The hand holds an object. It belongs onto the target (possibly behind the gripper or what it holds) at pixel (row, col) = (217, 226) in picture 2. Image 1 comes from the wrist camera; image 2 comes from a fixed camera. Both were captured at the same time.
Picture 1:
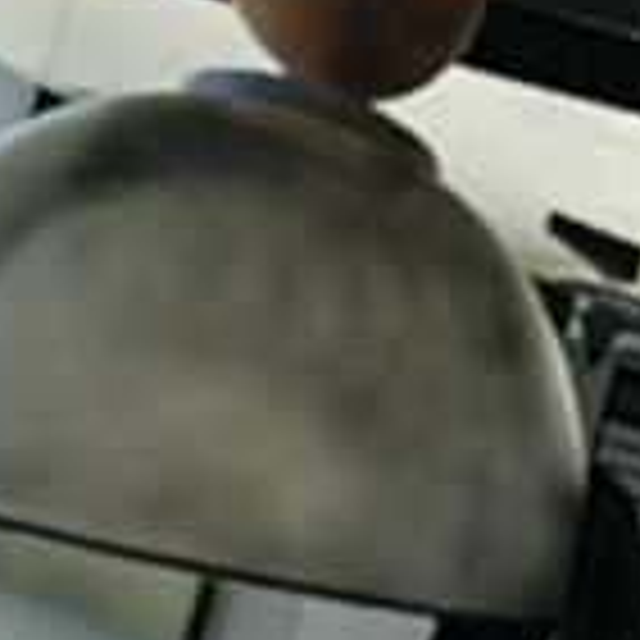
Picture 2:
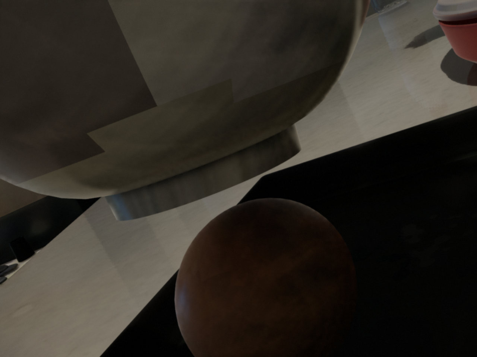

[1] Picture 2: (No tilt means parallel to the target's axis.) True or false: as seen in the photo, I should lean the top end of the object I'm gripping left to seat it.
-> True

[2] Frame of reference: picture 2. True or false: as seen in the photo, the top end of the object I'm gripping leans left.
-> False

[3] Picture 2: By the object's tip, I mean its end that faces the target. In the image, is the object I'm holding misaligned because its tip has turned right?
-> No

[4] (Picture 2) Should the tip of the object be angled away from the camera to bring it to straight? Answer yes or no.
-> yes
